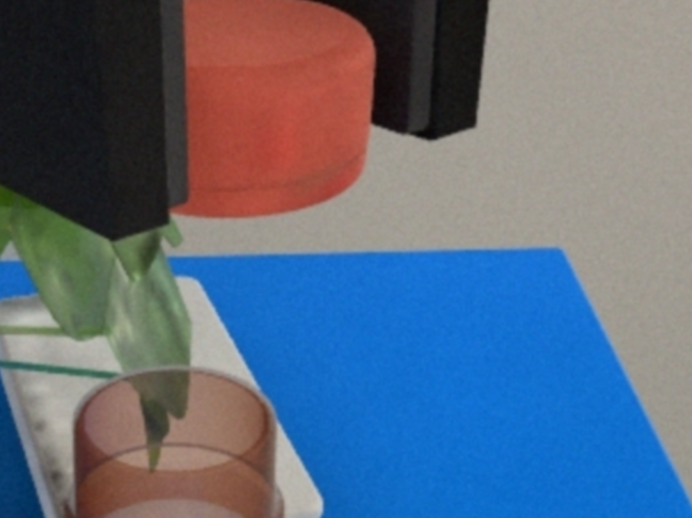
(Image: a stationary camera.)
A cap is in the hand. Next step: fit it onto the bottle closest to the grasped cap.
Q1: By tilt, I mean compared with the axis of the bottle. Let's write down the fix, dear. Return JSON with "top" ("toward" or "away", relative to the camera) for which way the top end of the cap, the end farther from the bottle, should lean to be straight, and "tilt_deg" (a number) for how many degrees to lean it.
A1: {"top": "toward", "tilt_deg": 2.2}
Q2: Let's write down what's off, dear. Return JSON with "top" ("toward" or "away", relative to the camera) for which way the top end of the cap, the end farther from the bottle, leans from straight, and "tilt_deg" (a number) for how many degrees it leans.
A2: {"top": "away", "tilt_deg": 2.2}
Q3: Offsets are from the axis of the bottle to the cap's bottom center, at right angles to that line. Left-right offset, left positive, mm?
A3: -5.8 mm
